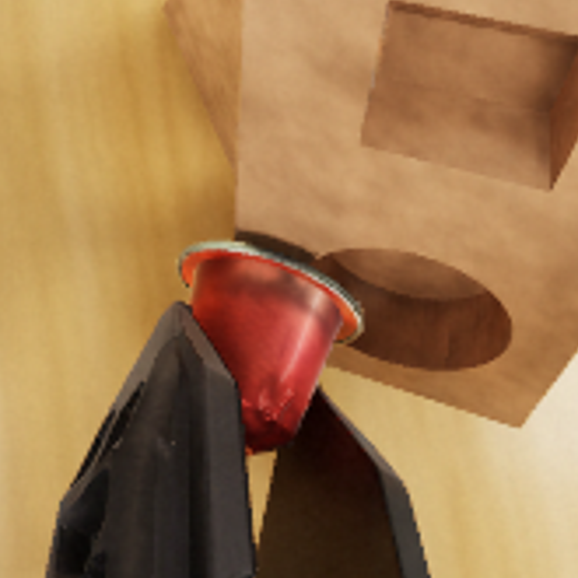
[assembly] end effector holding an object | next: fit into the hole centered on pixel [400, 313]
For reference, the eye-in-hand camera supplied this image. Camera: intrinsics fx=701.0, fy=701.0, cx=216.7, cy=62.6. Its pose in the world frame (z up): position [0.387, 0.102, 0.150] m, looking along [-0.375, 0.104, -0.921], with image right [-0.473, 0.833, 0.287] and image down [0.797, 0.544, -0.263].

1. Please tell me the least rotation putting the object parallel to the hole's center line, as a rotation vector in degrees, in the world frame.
[1, -6, -3]
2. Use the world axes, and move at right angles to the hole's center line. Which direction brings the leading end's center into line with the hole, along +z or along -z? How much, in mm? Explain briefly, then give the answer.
Move right ≈ 24.5 mm, along [-0.18, 0.89, 0.43]
Move to the far side ≈ -0.4 mm, along [0.34, 0.46, -0.82]
z: 24.5 × 0.43 + -0.4 × -0.82 = 10.9 mm
Answer: 10.9 mm +z
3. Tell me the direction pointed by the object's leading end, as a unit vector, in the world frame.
[-0.96, -0.05, -0.28]
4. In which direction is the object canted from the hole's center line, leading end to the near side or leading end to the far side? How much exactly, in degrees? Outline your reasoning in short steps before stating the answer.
If it were straight, the object would be seen about 61° from end-on
It's seen about 67° from end-on
Its back end leans 67 - 61 = 6° to the far side, so its leading end points to the near side
Answer: 6 deg to the near side
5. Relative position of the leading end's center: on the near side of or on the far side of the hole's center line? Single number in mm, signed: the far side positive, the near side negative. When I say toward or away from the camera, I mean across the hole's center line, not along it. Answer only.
0.4
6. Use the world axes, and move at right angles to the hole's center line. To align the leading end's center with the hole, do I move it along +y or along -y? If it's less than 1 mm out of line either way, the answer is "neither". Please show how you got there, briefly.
Move right ≈ 24.5 mm, along [-0.18, 0.89, 0.43]
Move to the far side ≈ -0.4 mm, along [0.34, 0.46, -0.82]
y: 24.5 × 0.89 + -0.4 × 0.46 = 21.6 mm
Answer: +y
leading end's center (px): [268, 291]
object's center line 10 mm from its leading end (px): [252, 341]
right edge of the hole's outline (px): [508, 346]
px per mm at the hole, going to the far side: 2.8
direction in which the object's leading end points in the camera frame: [0.33, -0.72, 0.61]
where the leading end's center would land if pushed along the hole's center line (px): [273, 275]
